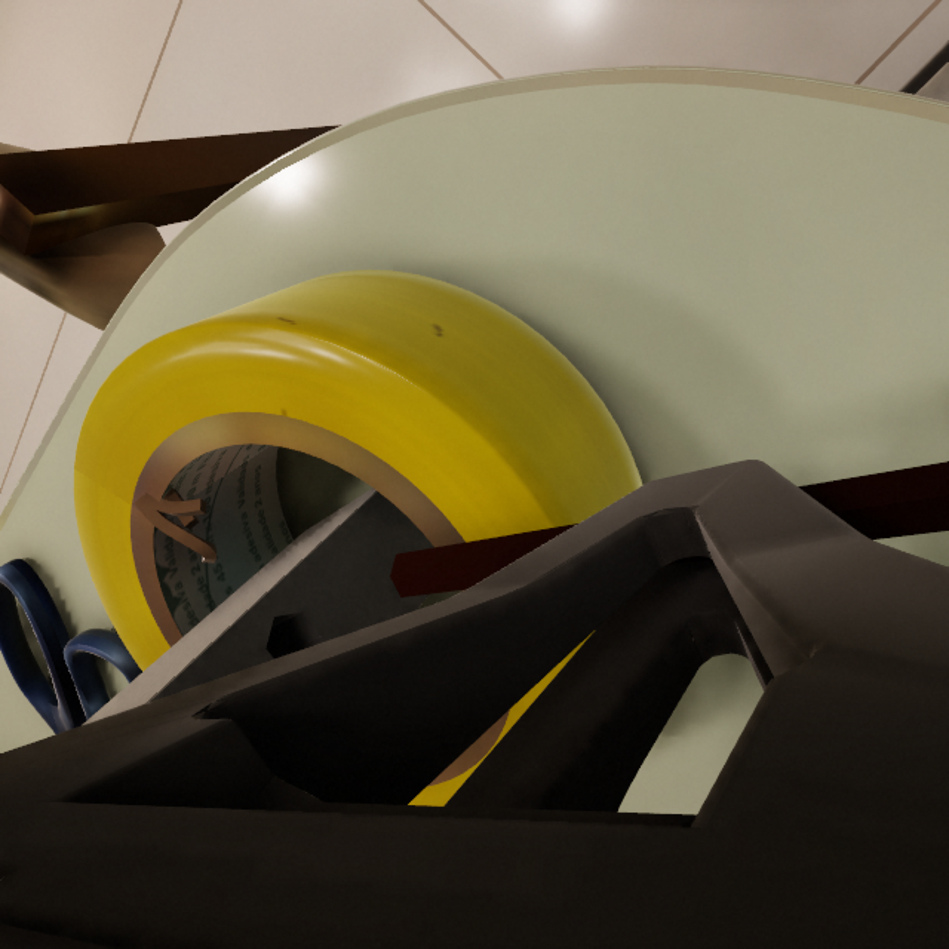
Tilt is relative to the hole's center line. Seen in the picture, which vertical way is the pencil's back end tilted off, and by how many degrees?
Down, 14°

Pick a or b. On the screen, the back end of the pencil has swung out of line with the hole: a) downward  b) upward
a

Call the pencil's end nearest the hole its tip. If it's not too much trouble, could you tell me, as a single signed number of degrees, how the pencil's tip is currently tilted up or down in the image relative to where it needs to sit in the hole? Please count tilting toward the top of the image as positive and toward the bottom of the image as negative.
+14°

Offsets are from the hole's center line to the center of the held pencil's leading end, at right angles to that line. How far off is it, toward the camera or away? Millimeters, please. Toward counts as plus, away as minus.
+2.4 mm

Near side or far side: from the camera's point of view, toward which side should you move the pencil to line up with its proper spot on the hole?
Far side

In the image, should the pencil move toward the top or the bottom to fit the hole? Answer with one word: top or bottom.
bottom

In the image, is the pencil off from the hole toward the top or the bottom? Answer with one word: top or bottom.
top
